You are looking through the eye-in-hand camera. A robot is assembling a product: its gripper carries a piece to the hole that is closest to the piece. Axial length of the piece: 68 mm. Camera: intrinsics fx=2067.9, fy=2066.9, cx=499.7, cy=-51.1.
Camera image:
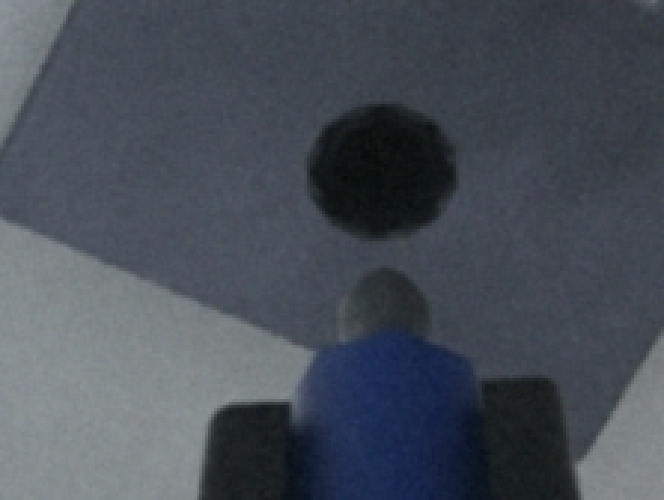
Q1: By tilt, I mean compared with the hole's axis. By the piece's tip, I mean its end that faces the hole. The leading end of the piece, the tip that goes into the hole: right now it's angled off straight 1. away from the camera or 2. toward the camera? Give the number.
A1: 2
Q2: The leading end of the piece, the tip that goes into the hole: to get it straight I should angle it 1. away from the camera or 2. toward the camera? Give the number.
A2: 1
